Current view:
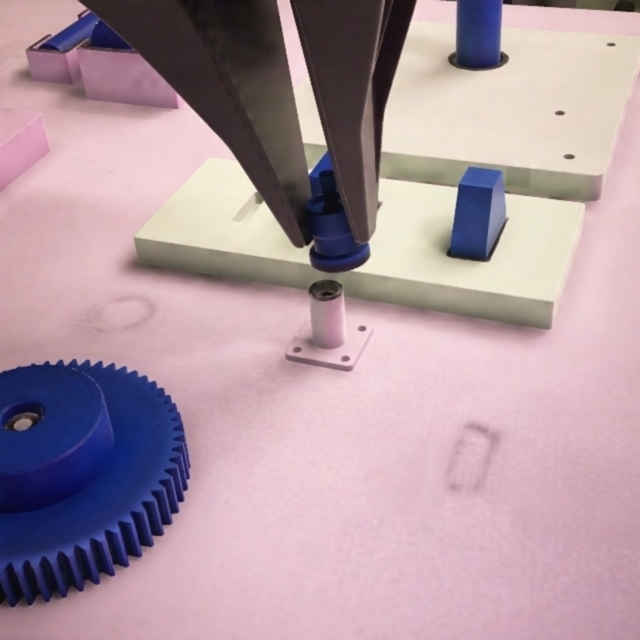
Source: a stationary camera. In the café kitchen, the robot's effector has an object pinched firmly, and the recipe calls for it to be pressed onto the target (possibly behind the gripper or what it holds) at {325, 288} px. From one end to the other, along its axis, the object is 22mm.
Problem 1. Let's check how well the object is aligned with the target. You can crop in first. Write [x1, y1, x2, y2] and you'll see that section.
[230, 170, 440, 380]
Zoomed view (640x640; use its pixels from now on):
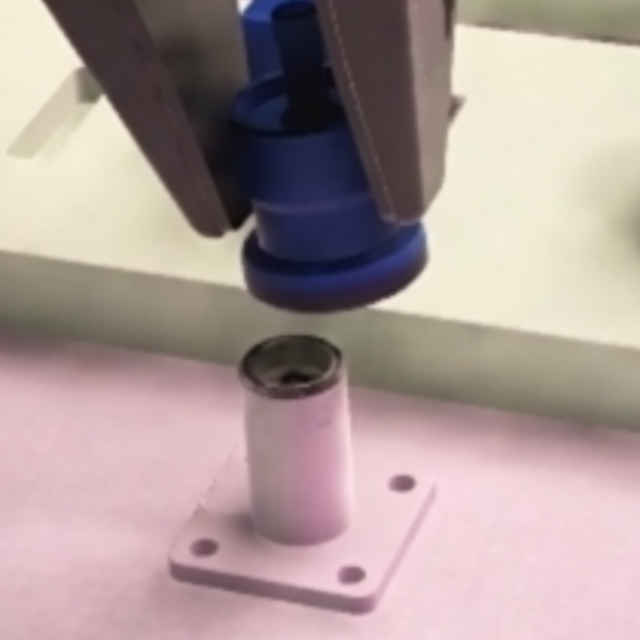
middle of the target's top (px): (292, 362)
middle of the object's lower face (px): (337, 273)
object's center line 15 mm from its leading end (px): (308, 94)
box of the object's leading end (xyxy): [245, 231, 430, 316]
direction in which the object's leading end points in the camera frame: [0.16, 0.86, 0.48]
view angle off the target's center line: 55 deg
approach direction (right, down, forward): [0.07, 0.80, 0.59]
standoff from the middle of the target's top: 6.5 mm
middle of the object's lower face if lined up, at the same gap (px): (286, 292)
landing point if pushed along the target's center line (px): (342, 342)

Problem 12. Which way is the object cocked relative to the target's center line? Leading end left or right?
right

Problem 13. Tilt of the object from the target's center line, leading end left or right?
right

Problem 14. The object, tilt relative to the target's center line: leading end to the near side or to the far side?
near side

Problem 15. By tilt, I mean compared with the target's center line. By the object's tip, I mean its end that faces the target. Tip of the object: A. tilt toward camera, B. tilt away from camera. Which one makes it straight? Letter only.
B

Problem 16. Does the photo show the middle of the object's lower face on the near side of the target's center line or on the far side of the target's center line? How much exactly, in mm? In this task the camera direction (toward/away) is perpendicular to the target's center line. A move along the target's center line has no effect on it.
2.2 mm to the far side

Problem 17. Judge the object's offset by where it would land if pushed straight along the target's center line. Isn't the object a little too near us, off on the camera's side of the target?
No
